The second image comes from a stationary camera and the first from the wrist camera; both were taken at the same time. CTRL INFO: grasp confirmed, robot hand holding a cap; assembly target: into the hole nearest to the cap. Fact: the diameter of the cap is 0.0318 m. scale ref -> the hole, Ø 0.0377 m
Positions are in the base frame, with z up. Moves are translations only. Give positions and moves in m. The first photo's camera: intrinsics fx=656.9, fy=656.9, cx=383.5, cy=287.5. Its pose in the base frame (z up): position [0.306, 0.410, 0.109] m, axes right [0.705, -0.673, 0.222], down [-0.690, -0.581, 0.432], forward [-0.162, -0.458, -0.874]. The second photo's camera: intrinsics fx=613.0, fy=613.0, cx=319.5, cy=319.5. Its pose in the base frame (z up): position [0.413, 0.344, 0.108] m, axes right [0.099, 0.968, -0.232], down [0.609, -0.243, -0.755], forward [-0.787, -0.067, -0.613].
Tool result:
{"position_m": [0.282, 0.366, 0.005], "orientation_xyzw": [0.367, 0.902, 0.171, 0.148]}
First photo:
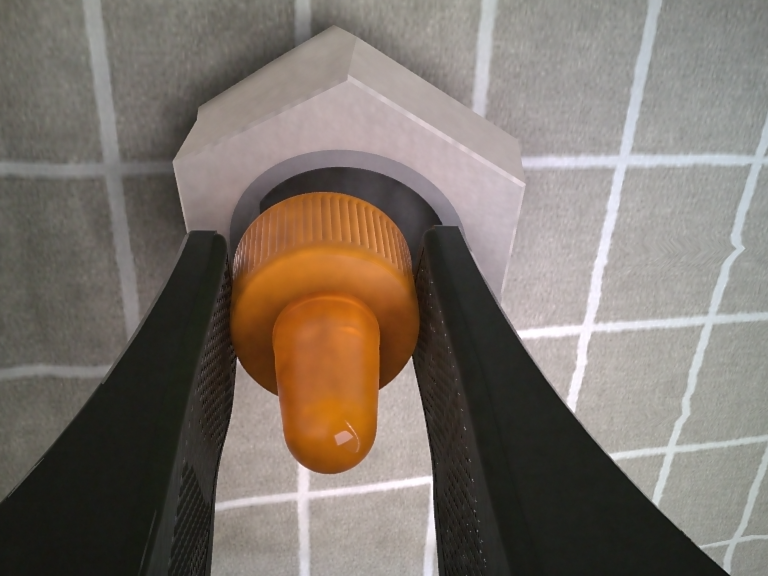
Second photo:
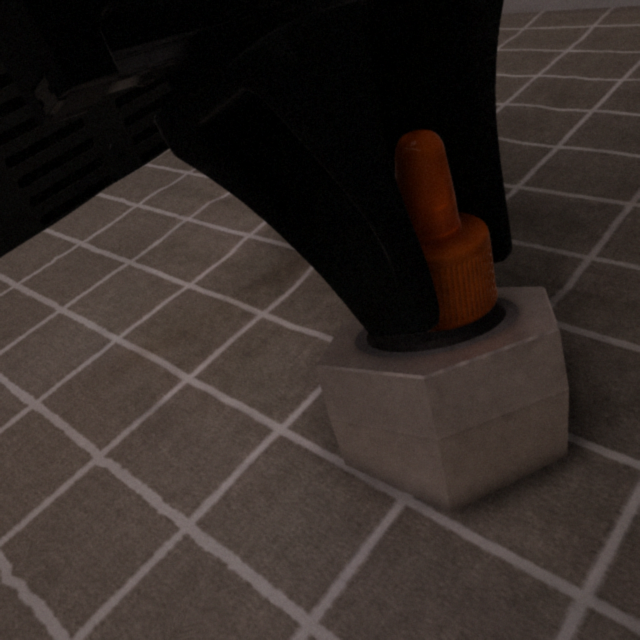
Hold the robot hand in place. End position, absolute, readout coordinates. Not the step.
[0.282, 0.366, 0.005]
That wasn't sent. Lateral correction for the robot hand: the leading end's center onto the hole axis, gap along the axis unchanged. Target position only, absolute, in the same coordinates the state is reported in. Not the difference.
[0.285, 0.363, 0.006]
